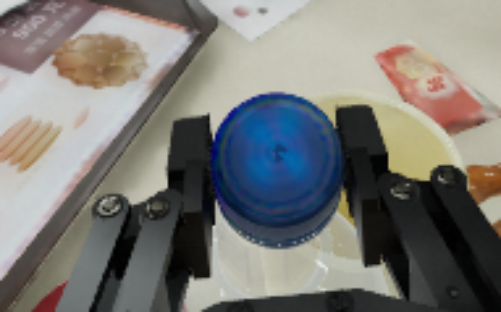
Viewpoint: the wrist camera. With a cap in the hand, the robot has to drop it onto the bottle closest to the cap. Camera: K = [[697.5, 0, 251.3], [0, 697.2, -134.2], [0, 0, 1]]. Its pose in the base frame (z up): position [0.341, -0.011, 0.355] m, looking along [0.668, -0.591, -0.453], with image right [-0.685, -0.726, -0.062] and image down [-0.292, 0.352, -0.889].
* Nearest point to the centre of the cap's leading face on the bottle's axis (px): (264, 189)
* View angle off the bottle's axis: 37°
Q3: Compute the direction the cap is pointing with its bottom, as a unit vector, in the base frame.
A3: [0.25, -0.21, -0.95]
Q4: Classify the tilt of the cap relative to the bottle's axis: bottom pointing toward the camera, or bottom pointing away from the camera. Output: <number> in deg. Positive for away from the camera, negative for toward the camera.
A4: 19
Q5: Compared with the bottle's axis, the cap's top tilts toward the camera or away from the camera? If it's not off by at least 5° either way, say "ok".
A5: Toward
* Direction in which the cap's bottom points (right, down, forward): [0.04, 0.70, 0.72]
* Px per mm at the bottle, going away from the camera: 3.6
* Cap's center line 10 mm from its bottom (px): (277, 164)
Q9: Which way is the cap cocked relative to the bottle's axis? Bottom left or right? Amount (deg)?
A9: 0°
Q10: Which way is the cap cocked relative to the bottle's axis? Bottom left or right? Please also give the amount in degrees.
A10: 0°
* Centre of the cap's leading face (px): (277, 180)
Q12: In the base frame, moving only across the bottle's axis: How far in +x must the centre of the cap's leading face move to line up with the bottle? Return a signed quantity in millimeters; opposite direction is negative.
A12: 0.6
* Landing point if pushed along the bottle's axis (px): (278, 196)
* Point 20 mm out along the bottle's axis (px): (260, 148)
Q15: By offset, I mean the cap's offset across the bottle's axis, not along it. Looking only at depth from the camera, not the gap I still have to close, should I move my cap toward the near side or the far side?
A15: Toward the near side.
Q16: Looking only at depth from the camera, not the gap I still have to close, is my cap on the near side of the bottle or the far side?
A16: It's on the far side.
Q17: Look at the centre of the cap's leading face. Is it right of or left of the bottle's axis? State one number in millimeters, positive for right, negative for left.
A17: 3.5
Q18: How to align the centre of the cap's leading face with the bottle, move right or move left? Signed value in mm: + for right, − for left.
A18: -3.5
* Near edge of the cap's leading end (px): (283, 250)
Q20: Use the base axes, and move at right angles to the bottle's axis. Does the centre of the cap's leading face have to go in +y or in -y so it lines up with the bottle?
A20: +y
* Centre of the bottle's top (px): (265, 205)
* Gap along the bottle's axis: 5.9 mm
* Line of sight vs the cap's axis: 20°
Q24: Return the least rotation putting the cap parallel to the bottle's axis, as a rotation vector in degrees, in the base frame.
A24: [12, 15, 0]
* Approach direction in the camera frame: [0.06, 0.89, 0.45]
